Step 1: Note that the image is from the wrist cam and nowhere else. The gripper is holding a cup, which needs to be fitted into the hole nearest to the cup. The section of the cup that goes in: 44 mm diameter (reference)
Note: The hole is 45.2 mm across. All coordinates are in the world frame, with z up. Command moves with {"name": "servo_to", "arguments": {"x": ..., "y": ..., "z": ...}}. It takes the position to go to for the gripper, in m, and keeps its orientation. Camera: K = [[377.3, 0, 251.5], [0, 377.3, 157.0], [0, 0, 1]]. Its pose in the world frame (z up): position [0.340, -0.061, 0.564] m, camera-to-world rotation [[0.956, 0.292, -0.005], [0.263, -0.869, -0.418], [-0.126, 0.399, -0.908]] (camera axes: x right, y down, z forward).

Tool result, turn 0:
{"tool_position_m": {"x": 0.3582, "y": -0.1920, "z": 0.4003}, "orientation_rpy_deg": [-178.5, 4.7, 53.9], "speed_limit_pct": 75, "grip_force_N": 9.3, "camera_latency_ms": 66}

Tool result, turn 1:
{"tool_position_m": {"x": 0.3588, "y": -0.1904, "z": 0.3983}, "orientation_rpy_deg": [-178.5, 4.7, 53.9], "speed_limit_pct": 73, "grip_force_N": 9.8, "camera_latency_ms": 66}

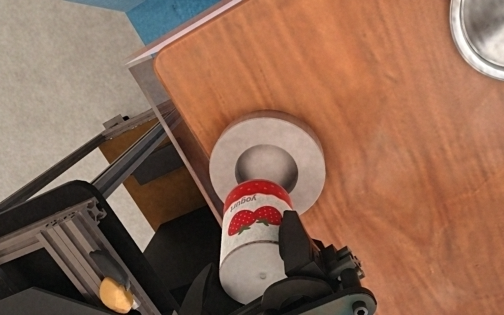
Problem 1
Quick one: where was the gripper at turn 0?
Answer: {"x": 0.3582, "y": -0.1920, "z": 0.4003}
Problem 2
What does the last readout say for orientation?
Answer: [-178.5, 4.7, 53.9]
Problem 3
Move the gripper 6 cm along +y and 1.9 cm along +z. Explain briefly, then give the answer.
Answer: Now at {"x": 0.3588, "y": -0.1904, "z": 0.3983}
Move by {"x": 0.0000, "y": 0.0600, "z": 0.0190}
x: 0.3588 + 0.0000 = 0.3588
y: -0.1904 + 0.0600 = -0.1304
z: 0.3983 + 0.0190 = 0.4173
So: {"name": "servo_to", "arguments": {"x": 0.3588, "y": -0.1304, "z": 0.4173}}
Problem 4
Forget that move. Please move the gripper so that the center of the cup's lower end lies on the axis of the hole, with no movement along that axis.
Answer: {"name": "servo_to", "arguments": {"x": 0.3587, "y": -0.1809, "z": 0.3983}}
